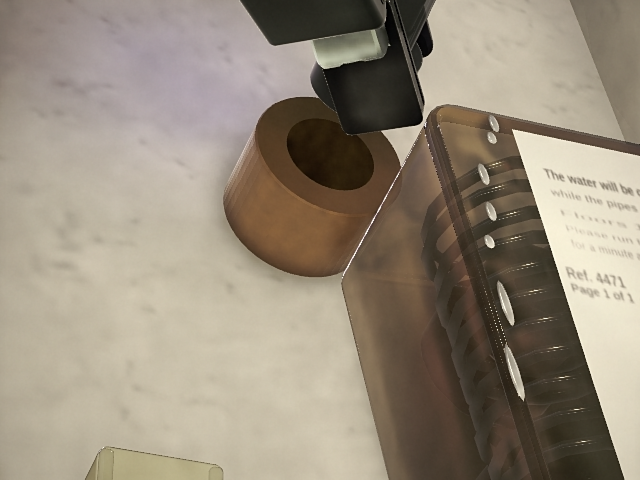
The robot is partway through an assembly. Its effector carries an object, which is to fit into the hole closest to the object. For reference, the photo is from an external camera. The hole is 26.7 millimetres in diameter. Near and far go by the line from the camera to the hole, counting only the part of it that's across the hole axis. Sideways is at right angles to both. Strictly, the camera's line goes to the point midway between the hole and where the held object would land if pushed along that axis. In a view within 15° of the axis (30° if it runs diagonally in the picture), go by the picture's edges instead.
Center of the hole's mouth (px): (330, 153)
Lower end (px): (354, 92)
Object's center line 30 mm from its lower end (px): (397, 2)
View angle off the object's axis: 56 deg
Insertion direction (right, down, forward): [-0.37, 0.62, 0.70]
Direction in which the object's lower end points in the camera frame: [-0.35, 0.69, 0.63]
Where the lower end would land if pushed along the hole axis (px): (320, 151)

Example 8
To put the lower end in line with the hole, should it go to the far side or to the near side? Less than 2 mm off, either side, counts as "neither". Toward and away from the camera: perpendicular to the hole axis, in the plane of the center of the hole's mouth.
neither

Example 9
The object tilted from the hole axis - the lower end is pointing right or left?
Right

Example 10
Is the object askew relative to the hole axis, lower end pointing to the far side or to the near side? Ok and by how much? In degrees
Near side, 5 deg

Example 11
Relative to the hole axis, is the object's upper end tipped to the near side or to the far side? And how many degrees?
Far side, 5 deg
